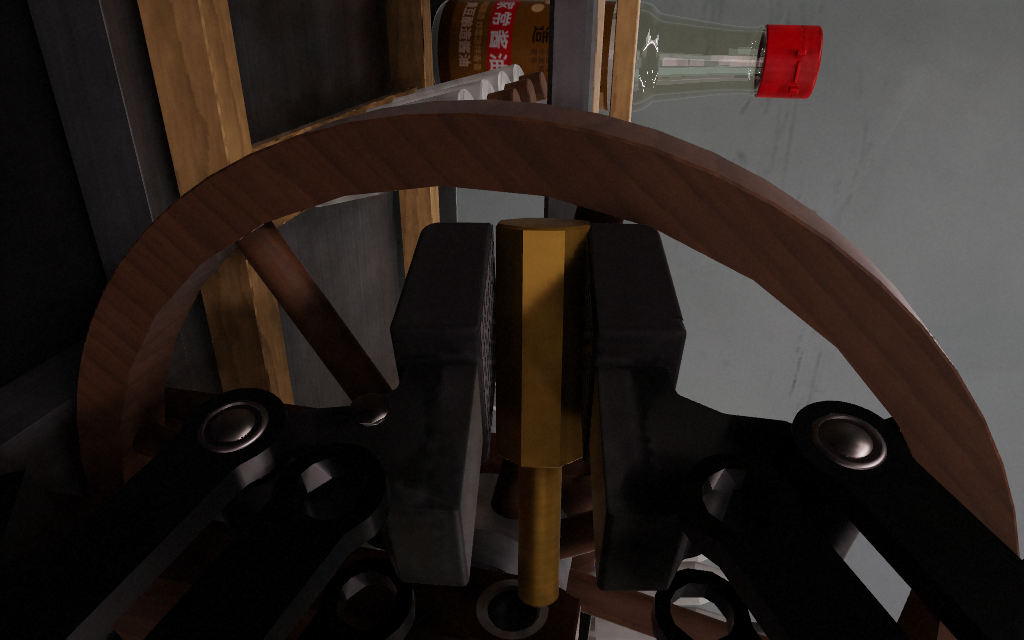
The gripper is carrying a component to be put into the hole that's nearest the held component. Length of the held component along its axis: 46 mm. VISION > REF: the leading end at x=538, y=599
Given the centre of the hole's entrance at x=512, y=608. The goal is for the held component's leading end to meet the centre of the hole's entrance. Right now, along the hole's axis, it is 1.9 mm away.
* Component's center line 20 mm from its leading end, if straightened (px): x=537, y=468
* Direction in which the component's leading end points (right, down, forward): [0.00, 0.97, 0.25]
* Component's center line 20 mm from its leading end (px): x=540, y=448
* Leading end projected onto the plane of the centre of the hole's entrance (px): x=538, y=610
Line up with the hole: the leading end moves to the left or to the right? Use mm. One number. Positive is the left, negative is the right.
3.2
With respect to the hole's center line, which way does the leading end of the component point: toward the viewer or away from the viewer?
Toward
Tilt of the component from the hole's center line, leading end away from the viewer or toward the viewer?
Toward
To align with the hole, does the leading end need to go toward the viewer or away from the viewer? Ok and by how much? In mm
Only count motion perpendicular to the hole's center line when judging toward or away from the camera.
0.3 mm away
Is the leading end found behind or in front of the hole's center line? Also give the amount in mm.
0.3 mm in front
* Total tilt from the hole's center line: 12°
